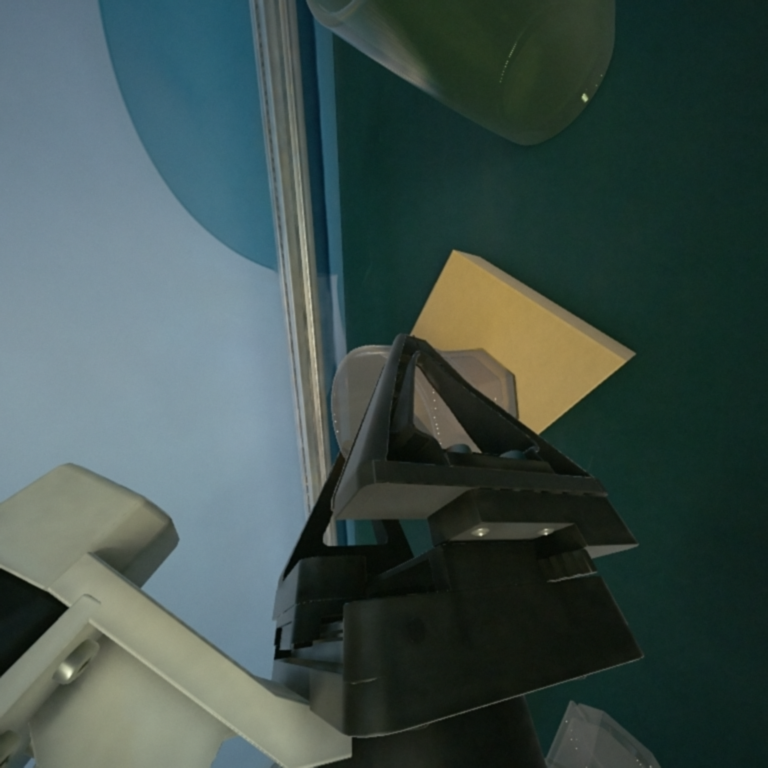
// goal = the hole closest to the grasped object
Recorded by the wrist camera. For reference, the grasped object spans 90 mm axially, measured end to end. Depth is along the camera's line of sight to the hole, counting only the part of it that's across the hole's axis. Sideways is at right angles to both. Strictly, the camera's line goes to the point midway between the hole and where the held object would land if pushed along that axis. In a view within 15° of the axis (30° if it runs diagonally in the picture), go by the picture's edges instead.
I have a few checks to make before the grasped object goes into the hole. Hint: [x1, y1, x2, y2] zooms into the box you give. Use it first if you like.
[400, 320, 580, 500]
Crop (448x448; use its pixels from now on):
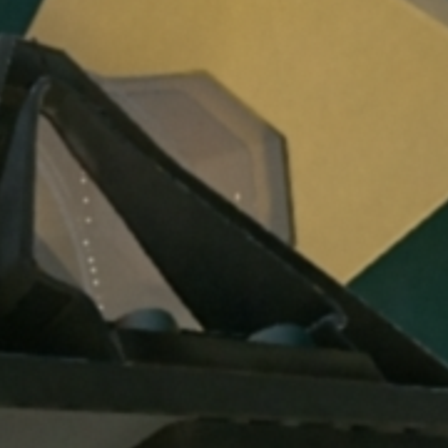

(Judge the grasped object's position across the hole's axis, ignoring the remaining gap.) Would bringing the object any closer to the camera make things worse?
Yes

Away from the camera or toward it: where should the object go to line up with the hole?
Away from it

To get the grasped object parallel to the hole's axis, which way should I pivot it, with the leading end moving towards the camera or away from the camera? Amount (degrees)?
away, 1 degree

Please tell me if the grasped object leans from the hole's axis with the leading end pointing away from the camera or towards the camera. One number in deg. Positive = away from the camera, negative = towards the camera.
-1

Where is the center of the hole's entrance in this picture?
[171, 189]

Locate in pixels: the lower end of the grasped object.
[176, 185]

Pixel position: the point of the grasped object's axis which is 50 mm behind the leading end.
[63, 226]

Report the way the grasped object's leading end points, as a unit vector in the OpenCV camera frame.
[0.76, -0.17, 0.63]

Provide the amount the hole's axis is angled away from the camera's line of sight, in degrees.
34 degrees

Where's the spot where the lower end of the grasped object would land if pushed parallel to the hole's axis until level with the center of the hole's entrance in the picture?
[181, 183]

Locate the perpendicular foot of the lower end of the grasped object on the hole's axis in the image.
[166, 191]

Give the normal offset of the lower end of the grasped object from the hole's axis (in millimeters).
3.9 mm
